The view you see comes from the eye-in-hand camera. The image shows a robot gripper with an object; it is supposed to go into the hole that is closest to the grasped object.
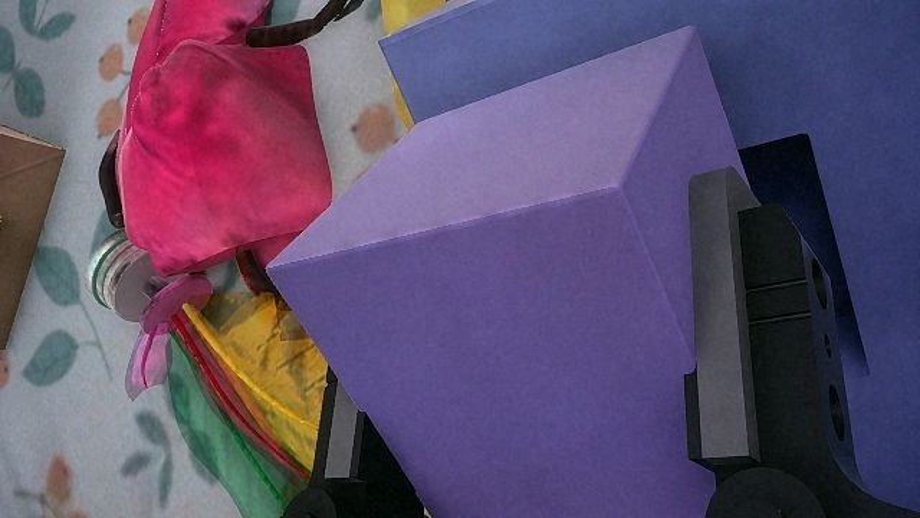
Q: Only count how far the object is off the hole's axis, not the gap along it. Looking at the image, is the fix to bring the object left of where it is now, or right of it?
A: The fix is to bring it right.
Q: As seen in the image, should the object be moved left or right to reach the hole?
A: Right
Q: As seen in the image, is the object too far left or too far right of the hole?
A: Too far left
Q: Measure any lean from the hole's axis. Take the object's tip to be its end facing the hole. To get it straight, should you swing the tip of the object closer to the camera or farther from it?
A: farther
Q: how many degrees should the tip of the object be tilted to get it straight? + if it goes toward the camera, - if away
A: -6°
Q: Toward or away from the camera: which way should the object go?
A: Away from the camera
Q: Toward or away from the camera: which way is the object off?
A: Toward the camera
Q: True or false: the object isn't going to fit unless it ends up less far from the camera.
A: False
